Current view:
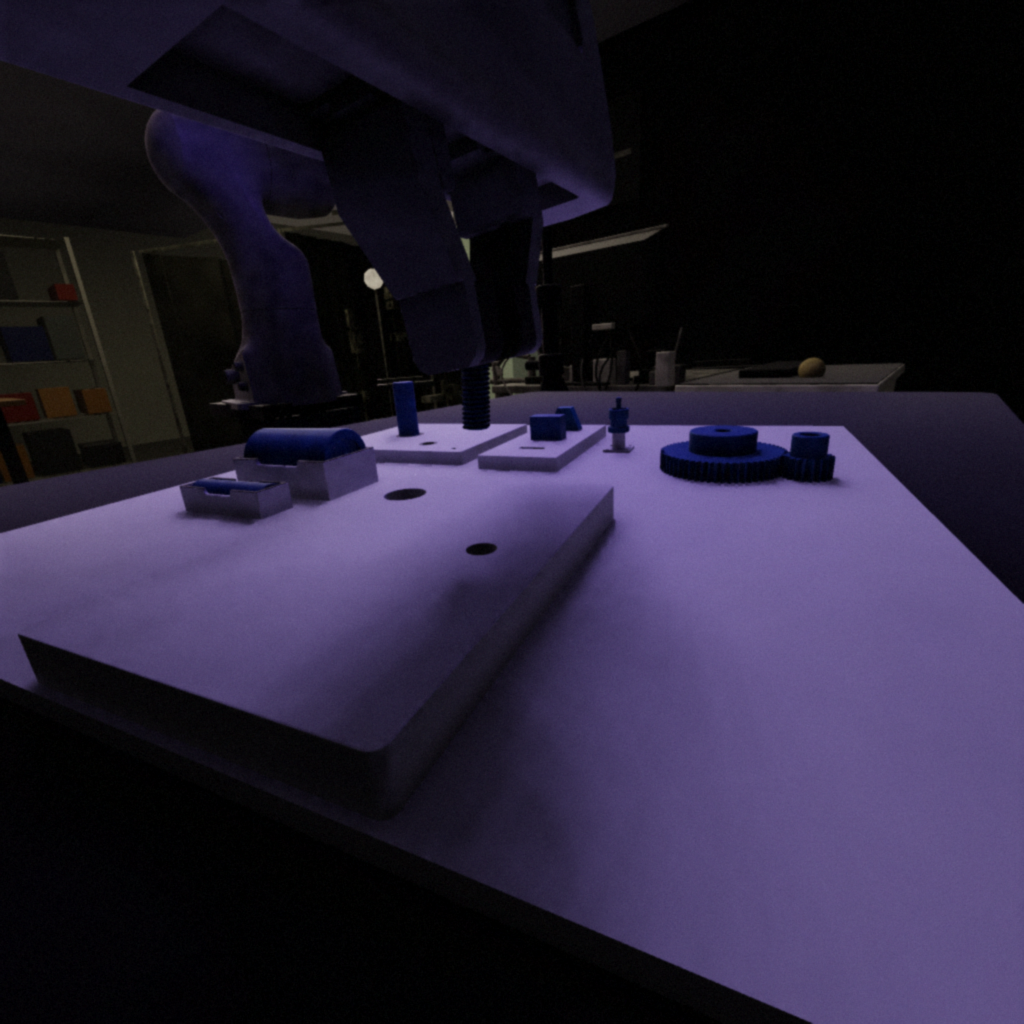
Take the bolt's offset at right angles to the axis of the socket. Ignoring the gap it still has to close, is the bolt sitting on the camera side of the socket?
No
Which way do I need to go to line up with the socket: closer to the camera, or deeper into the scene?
Closer to the camera.
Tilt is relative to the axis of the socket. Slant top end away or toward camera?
away
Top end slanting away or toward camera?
toward
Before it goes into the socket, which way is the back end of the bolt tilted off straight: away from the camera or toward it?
The back end is tilted 3.8° toward the camera.
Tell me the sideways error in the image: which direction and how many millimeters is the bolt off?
Right, 1.6 mm
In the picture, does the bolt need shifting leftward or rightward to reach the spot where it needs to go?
It needs shifting leftward.
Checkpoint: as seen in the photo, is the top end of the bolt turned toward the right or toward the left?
right
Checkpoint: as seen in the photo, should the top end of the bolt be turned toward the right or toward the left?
left
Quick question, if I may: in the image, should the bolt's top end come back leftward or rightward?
It should come back 3.7° leftward.
